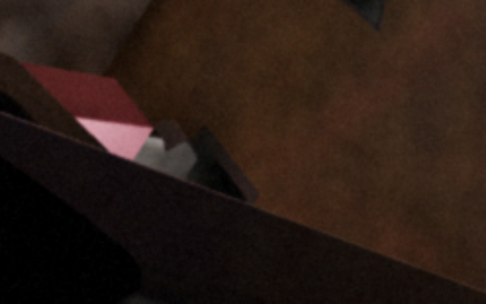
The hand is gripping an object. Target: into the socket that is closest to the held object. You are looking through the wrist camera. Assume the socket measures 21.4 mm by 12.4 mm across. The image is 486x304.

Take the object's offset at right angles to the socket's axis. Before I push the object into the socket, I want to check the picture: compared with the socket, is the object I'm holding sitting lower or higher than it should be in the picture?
higher
